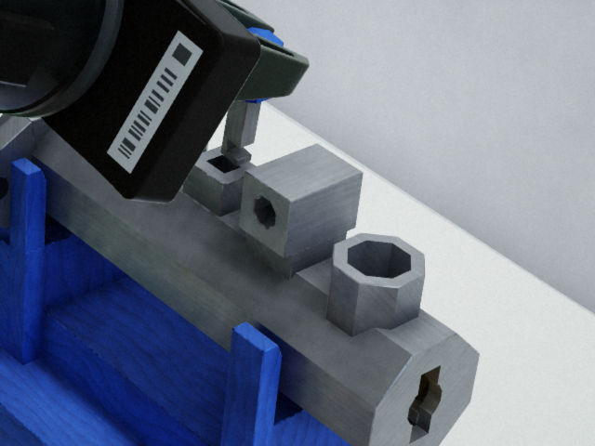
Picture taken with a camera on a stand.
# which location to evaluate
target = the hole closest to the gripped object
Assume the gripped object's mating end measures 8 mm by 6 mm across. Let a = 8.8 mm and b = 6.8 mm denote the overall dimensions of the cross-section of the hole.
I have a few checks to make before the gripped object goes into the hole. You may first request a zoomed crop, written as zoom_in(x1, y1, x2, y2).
zoom_in(180, 70, 300, 190)
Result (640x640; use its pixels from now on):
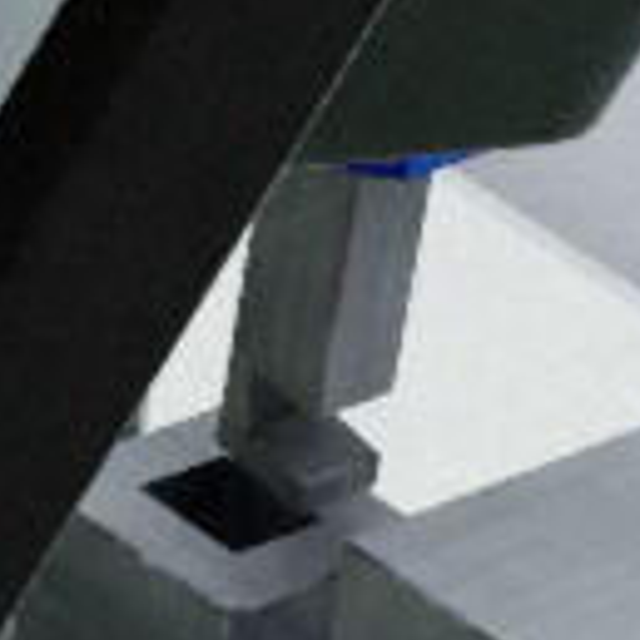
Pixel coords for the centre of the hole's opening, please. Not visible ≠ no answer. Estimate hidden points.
(230, 504)
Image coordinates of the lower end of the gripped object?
(294, 465)
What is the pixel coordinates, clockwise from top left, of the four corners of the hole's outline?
(135, 487), (225, 453), (326, 520), (235, 555)
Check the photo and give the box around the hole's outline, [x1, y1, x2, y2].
[135, 453, 326, 555]
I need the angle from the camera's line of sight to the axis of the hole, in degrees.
59°
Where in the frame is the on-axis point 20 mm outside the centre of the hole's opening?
(258, 198)
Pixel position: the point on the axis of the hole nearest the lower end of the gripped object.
(234, 458)
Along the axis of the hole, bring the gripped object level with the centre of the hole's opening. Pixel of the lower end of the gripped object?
(290, 511)
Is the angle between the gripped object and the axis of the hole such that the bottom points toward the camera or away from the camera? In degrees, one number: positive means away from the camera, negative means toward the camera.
7
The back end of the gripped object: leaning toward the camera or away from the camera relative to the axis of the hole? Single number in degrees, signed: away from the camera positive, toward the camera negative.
-7
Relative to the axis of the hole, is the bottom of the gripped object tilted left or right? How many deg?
left, 4°
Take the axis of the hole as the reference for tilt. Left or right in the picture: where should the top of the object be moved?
Left
